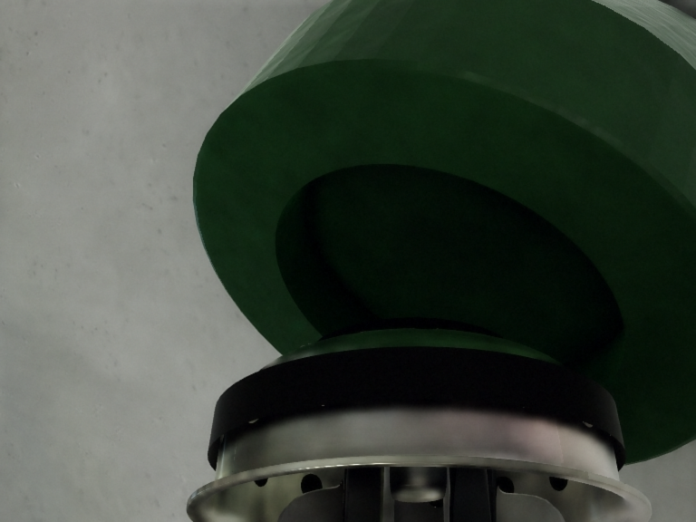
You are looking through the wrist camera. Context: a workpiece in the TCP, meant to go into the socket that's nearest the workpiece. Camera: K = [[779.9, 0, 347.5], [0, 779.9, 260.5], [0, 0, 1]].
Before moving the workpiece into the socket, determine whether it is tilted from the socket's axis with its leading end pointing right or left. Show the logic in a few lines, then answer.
Leading end at (410, 362)
30 mm back along its center line: (413, 516)
If it were straight, that would be at (349, 492)
The difference has a component of 69.3 px right
At about 5.62 px/mm, that's 69.3 / 5.62 = 12.3 mm
Its tail end leans asin(12.3 / 30) = 24° that way, so its leading end points left
=> left

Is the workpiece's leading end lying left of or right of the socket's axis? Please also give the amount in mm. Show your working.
Leading end at (410, 362), socket at (436, 307)
Gap along the axis ≈ 15.1 mm
Pushed straight in, it lands at (436, 307)
Its miss has a component of 0.2 px right
Scale that way ≈ 4.74 px/mm
Offset = 0.2 / 4.74 = 0.0 mm
=> 0.0 mm

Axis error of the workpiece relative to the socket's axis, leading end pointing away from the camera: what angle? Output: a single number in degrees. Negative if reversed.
-7

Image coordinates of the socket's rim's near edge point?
(492, 188)

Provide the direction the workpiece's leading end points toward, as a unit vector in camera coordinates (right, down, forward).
[0.02, -0.87, 0.50]

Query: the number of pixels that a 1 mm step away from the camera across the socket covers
2.8

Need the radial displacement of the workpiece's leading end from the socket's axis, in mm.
0.0 mm
